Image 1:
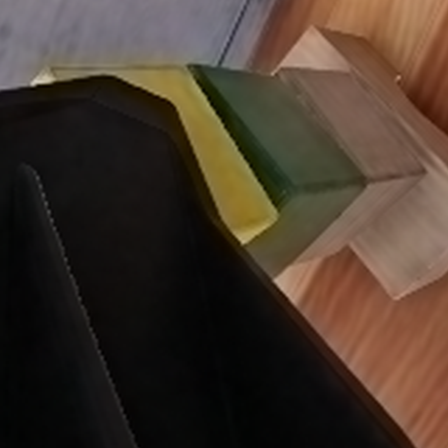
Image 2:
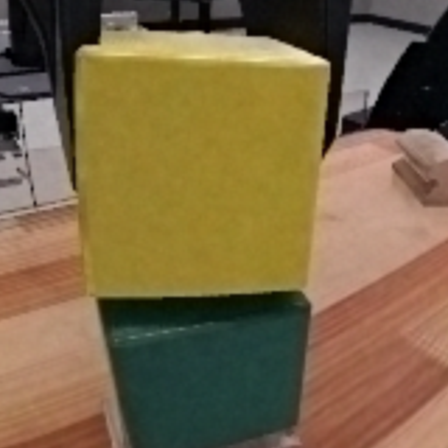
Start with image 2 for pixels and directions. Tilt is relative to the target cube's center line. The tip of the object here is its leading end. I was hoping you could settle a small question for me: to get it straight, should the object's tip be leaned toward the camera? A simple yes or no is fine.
No
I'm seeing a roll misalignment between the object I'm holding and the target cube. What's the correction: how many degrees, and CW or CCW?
8.9° CCW
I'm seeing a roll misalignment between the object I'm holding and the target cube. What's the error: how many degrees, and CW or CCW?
8.9° CW
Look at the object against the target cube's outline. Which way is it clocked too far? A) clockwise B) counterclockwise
A
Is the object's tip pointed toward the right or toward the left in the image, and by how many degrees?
Toward the left, 1.8°
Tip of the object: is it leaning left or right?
Left.
